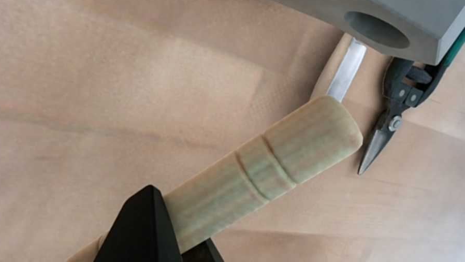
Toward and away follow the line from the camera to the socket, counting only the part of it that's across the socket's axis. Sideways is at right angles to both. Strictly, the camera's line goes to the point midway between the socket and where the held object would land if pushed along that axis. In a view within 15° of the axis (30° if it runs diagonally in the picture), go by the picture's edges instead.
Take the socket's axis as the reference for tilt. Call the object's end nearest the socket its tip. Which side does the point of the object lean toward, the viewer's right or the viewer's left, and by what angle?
The viewer's right, 24°

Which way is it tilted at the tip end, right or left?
right

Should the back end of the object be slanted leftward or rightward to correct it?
It should be slanted rightward.

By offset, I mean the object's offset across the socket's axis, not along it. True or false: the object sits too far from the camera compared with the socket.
False

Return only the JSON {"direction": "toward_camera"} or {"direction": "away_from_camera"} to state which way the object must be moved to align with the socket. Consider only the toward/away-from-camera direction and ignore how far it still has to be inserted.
{"direction": "away_from_camera"}

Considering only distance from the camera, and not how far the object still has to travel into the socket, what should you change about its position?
Move it farther from the camera

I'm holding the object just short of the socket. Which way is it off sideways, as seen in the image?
Right.

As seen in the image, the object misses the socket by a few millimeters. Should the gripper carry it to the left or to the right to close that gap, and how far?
To the left, 6.5 mm

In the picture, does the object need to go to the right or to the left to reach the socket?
It needs to go to the left.
